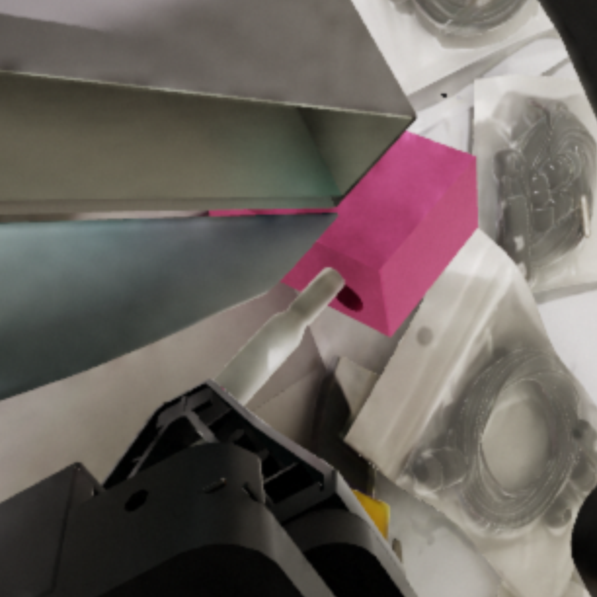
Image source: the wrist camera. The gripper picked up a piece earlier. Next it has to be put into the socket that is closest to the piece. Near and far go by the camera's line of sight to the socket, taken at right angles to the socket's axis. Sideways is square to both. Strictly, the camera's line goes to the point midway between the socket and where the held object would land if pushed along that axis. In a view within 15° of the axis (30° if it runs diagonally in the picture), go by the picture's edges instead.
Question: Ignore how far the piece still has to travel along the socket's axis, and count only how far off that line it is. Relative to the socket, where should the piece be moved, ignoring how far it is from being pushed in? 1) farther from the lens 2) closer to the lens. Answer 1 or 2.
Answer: 1
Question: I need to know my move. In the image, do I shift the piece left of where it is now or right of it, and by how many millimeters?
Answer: Right of it, 5 mm
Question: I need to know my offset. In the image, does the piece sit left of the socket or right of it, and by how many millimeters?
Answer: Left of it, 5 mm
